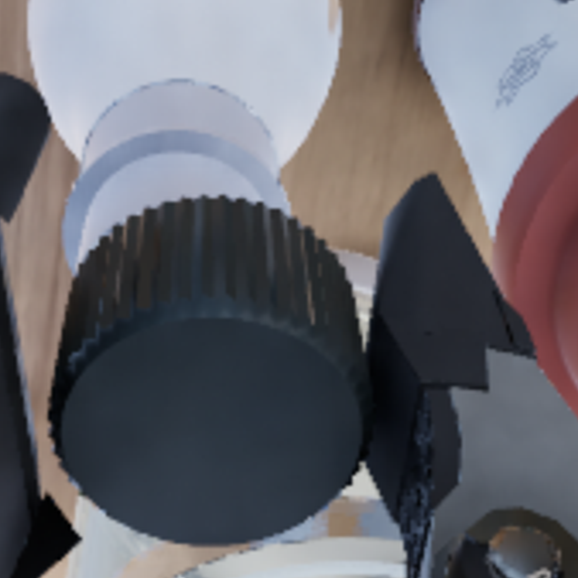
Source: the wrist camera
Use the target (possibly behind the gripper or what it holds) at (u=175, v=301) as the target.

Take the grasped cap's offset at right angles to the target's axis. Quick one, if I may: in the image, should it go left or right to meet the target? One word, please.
left

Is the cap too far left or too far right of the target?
right

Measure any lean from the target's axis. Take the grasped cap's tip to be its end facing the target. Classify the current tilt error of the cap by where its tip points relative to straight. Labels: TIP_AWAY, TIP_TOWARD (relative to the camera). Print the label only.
TIP_TOWARD

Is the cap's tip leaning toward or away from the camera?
It's leaning toward the camera.

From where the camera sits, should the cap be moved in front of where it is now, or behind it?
behind
